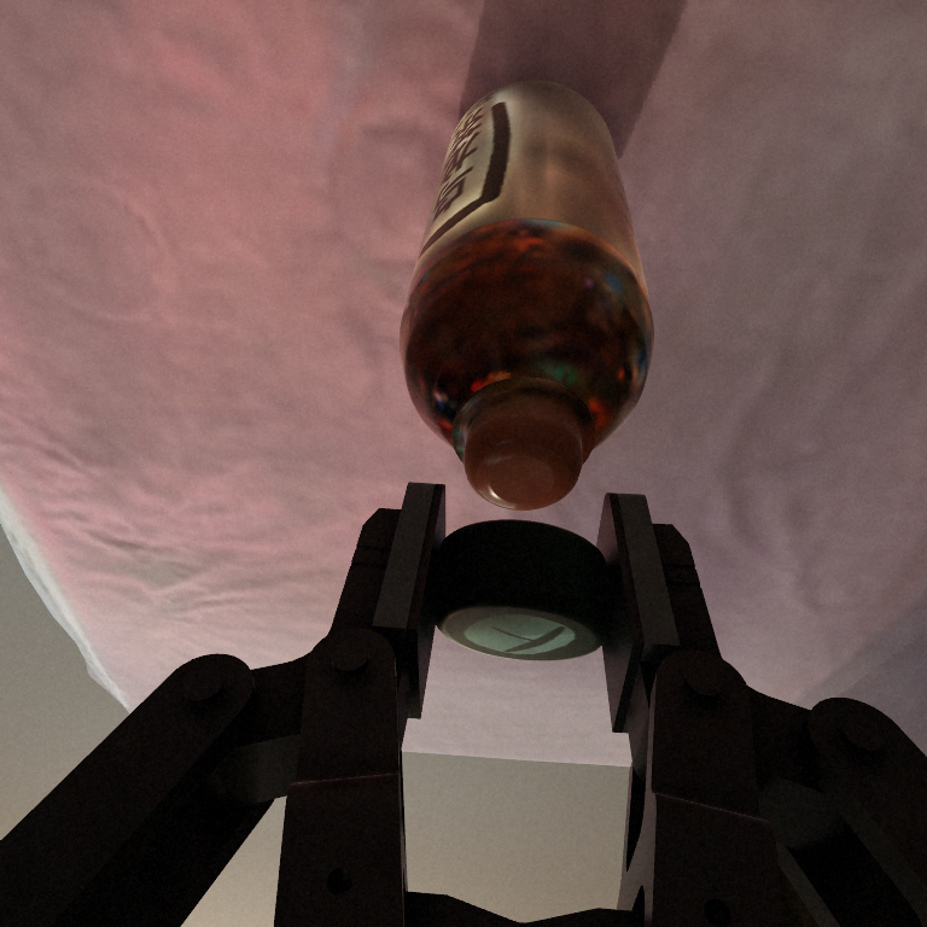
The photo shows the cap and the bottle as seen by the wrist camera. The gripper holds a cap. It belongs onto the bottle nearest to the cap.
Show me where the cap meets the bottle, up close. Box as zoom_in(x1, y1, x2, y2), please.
zoom_in(230, 310, 630, 710)
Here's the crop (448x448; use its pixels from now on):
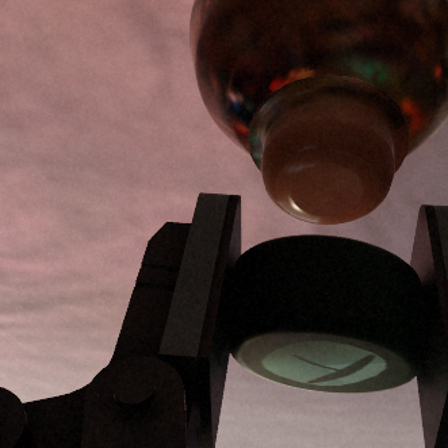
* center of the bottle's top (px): [327, 191]
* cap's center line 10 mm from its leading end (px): [323, 330]
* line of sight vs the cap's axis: 64.2 degrees
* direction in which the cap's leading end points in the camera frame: [0.09, -0.84, 0.54]
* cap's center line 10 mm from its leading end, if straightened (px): [326, 322]
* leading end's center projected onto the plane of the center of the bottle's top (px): [326, 175]
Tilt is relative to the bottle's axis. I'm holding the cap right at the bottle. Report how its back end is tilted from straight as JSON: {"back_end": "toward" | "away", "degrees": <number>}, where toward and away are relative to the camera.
{"back_end": "away", "degrees": 14.7}
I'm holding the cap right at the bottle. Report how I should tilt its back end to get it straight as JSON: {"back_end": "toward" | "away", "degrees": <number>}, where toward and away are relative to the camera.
{"back_end": "toward", "degrees": 14.7}
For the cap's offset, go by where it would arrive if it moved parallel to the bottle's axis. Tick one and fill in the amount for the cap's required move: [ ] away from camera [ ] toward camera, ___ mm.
Away from camera, 4 mm
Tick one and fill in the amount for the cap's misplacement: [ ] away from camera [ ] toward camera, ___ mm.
Toward camera, 4 mm
